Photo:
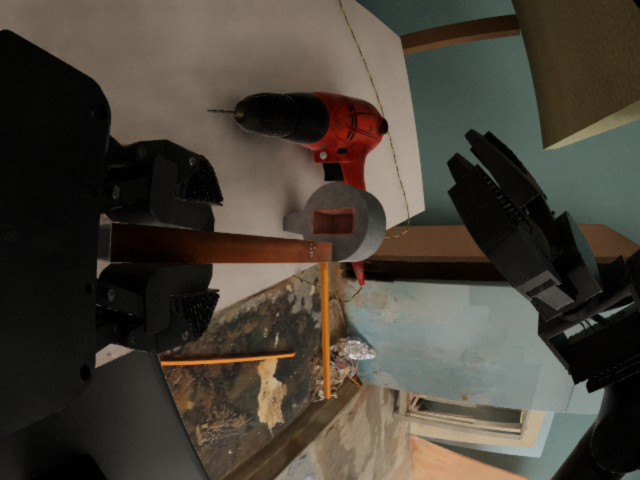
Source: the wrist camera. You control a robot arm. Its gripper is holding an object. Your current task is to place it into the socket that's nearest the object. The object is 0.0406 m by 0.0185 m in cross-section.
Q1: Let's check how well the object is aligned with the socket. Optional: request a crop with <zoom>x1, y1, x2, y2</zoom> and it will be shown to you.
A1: <zoom>180, 170, 430, 420</zoom>
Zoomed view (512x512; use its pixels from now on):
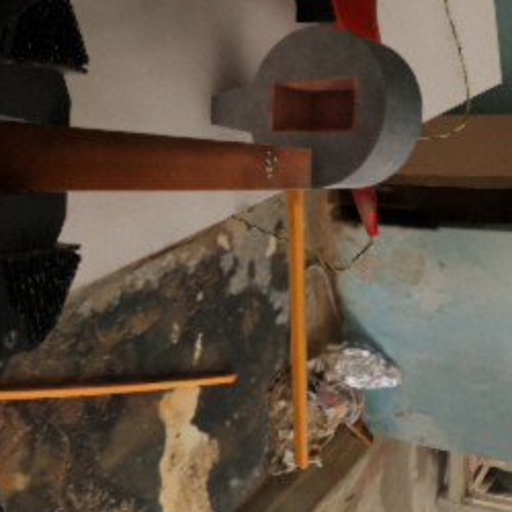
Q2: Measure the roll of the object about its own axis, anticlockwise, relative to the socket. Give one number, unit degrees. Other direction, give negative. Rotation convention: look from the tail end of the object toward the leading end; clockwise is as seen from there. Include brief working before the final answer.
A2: Across its leading end, its midline runs from (272, 188) to (274, 147)
Matched to the socket, that would run from (272, 188) to (274, 147)
So it's rolled about 0°
Answer: 0
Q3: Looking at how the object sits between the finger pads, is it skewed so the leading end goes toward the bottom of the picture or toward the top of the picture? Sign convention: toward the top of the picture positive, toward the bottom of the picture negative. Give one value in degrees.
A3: 0
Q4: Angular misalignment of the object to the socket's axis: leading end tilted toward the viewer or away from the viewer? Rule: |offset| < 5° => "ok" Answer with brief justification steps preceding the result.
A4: Leading end at (273, 168)
50 mm back along its center line: (203, 165)
If it were straight, that would be at (198, 165)
The difference has a component of 4.7 px toward the viewer
At about 1.84 px/mm, that's 4.7 / 1.84 = 2.6 mm
Its tail end leans asin(2.6 / 50) = 3° that way, so its leading end points away from the viewer
Answer: ok
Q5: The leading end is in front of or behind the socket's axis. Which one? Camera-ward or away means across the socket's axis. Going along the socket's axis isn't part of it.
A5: Behind
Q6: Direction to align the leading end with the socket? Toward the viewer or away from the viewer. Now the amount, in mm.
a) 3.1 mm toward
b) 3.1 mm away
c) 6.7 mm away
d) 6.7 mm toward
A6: d
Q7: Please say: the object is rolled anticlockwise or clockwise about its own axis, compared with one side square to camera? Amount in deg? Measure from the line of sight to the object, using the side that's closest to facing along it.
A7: 0°
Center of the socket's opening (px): (312, 105)
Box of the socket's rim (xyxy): [272, 78, 354, 130]
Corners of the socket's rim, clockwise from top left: (274, 83), (354, 78), (353, 130), (272, 130)
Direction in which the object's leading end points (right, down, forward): [0.54, 0.05, 0.84]
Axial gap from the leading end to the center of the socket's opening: 16.5 mm
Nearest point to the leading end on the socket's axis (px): (292, 102)
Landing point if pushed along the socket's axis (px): (294, 168)
